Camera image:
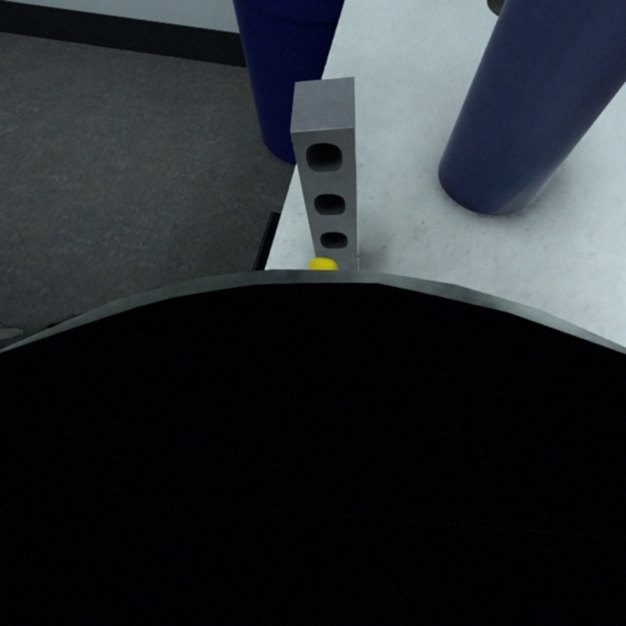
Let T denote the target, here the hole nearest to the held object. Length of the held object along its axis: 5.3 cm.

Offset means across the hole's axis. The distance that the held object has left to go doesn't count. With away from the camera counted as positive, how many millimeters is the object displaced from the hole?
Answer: 3.3 mm
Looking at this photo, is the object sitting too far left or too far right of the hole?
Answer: It's sitting too far left.
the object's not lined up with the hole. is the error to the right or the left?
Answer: to the left
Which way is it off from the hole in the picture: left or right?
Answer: Left
